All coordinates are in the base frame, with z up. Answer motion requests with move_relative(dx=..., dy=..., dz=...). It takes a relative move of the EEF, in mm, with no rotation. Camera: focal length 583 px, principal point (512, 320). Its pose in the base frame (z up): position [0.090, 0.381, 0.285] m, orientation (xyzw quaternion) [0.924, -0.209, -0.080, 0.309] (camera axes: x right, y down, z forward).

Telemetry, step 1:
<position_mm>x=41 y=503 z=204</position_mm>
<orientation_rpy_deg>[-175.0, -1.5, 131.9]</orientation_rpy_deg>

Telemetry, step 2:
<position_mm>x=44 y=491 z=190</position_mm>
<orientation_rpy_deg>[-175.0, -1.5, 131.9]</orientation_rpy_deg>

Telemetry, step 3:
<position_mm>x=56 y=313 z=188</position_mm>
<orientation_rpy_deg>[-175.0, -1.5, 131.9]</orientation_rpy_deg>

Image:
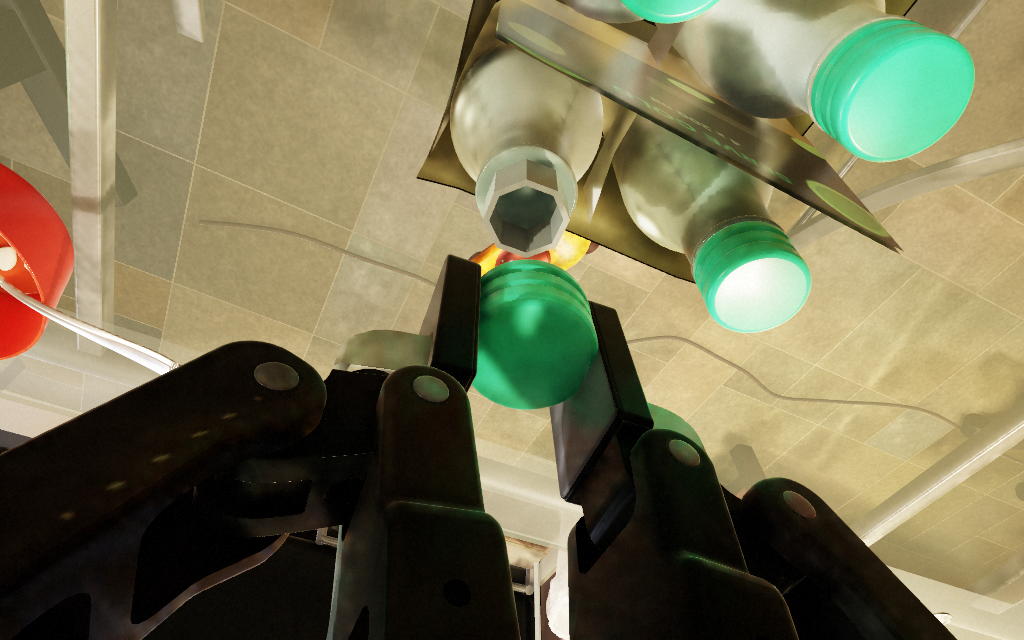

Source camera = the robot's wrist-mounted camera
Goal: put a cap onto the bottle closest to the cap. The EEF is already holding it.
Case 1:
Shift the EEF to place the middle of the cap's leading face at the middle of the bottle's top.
move_relative(dx=3, dy=6, dz=-28)
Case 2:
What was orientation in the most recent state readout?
[-175.0, -1.5, 131.9]
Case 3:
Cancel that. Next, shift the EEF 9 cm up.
move_relative(dx=0, dy=0, dz=90)
